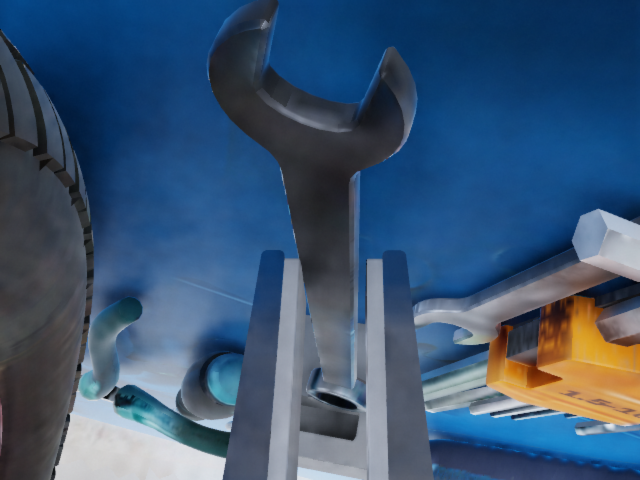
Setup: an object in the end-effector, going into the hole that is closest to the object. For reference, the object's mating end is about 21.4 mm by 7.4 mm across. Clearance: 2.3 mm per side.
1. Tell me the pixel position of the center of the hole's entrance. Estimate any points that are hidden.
(320, 416)
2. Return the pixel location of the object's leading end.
(341, 398)
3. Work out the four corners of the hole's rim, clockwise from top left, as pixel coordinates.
(288, 392), (361, 405), (355, 441), (280, 427)
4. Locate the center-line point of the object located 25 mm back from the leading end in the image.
(338, 379)
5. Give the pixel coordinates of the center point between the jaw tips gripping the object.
(334, 280)
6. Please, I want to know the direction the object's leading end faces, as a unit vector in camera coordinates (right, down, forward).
[0.06, 0.46, 0.89]
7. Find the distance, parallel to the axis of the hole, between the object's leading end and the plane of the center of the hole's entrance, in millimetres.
Hard to tell from nearly end-on: about 0 to 21 mm. A side view would help.
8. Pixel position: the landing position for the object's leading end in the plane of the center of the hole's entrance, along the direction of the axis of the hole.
(341, 401)
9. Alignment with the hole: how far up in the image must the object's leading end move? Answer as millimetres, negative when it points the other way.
-5.1
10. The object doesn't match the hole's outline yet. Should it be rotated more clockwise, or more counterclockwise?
It should be rotated more counterclockwise.
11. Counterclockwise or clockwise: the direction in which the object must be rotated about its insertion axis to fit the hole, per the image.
counterclockwise
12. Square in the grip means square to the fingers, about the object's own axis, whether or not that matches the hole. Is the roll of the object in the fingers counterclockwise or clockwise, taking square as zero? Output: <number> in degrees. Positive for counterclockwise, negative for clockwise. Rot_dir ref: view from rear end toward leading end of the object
-16
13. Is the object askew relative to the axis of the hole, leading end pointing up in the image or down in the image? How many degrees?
0°
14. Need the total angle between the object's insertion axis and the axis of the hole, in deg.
1
